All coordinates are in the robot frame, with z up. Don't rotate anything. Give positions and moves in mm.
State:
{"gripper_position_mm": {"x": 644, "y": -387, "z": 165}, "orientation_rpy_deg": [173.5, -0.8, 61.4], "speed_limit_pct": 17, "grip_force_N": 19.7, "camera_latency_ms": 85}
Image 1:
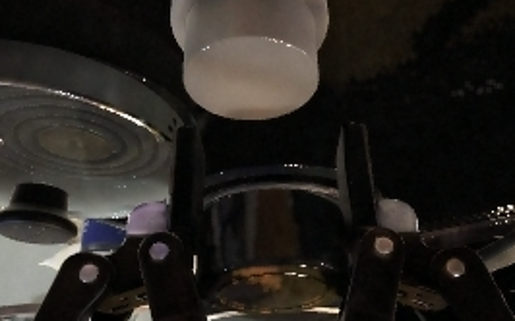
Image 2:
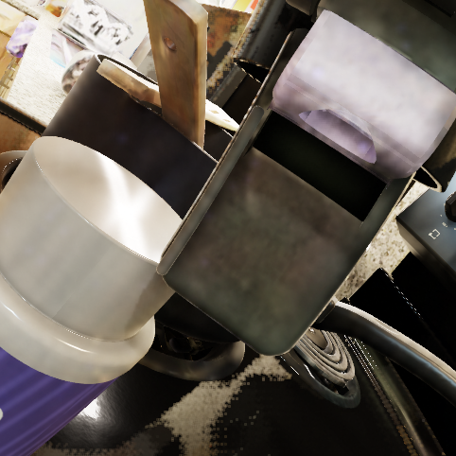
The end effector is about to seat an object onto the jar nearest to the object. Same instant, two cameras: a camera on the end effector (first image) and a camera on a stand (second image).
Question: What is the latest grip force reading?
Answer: 19.7 N
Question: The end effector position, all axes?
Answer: {"x": 644, "y": -387, "z": 165}
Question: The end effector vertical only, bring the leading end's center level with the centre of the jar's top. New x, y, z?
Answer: {"x": 644, "y": -387, "z": 130}
